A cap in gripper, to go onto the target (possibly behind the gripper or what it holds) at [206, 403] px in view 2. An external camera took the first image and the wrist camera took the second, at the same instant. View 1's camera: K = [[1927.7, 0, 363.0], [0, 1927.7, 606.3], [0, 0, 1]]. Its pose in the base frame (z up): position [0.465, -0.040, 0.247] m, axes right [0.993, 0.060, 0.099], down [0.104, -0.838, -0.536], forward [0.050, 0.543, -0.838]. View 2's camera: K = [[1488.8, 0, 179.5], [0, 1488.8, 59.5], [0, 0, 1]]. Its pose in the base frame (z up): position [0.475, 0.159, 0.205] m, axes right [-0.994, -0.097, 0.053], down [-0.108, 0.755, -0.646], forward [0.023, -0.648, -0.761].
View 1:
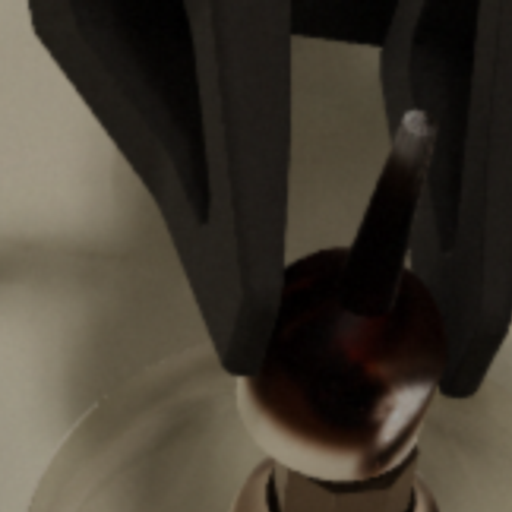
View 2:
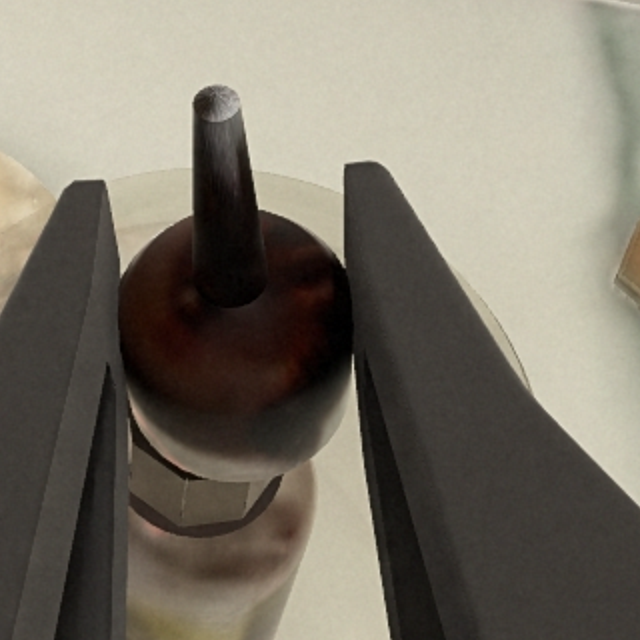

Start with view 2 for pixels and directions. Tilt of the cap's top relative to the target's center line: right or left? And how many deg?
left, 7°

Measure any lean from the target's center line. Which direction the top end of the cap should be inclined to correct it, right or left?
It should be inclined to the right.

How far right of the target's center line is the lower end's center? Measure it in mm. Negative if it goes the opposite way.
2.8

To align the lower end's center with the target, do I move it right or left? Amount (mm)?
left, 2.8 mm

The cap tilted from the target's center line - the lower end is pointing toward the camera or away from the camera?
away

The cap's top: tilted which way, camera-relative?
Toward the camera.

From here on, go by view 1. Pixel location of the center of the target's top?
(348, 438)

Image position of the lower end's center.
(326, 412)

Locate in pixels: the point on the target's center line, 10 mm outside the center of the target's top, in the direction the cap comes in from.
(357, 381)

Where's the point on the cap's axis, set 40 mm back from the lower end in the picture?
(415, 141)

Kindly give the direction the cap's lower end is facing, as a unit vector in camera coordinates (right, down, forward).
[-0.22, 0.54, 0.81]

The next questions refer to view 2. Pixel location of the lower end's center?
(239, 383)

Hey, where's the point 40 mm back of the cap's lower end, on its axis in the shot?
(217, 122)

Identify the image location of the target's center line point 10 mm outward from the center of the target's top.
(213, 351)

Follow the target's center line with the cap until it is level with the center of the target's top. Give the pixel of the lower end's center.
(235, 405)

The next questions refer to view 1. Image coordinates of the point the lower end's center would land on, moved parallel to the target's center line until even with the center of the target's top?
(323, 436)
